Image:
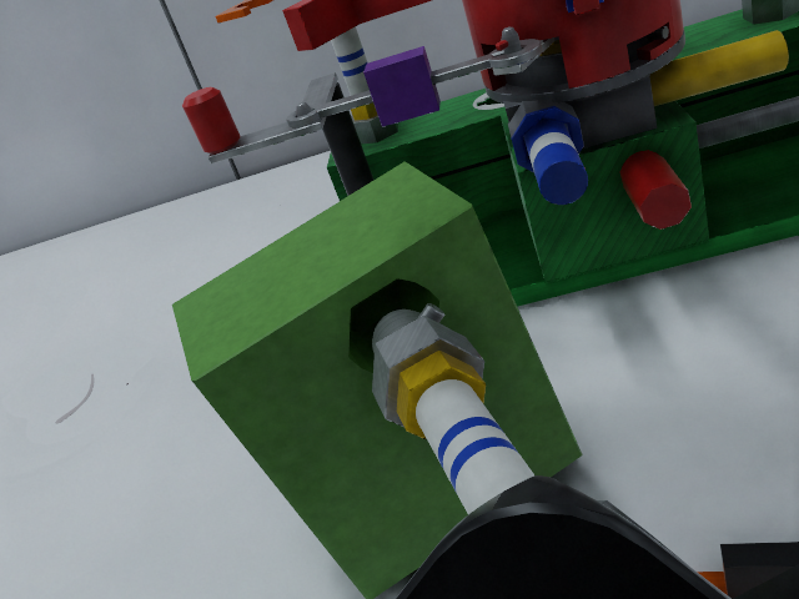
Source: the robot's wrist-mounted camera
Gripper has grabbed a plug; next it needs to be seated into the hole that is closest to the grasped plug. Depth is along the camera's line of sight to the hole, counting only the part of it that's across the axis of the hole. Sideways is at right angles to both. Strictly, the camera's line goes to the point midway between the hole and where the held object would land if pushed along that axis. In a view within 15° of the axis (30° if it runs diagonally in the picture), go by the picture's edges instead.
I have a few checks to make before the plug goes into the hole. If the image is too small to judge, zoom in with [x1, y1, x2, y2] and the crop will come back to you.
[270, 210, 580, 520]
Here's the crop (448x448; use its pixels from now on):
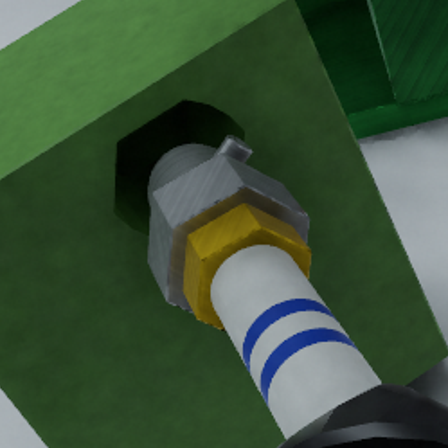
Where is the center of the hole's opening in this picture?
(179, 172)
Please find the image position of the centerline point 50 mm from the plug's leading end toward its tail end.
(290, 342)
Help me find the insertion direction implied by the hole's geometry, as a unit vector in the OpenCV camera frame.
[-0.36, -0.39, 0.85]
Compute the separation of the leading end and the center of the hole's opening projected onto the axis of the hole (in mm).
3.2 mm
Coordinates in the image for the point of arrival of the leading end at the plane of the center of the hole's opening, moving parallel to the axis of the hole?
(181, 172)
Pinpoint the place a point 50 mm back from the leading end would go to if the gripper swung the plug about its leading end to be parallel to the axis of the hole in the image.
(321, 339)
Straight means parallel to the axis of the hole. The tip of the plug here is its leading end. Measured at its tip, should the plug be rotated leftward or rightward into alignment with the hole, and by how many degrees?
Leftward, 4°
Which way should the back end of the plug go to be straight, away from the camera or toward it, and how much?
Away from the camera, 4 degrees.
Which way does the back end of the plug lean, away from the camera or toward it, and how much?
Toward the camera, 4 degrees.
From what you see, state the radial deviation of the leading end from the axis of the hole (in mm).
0.3 mm
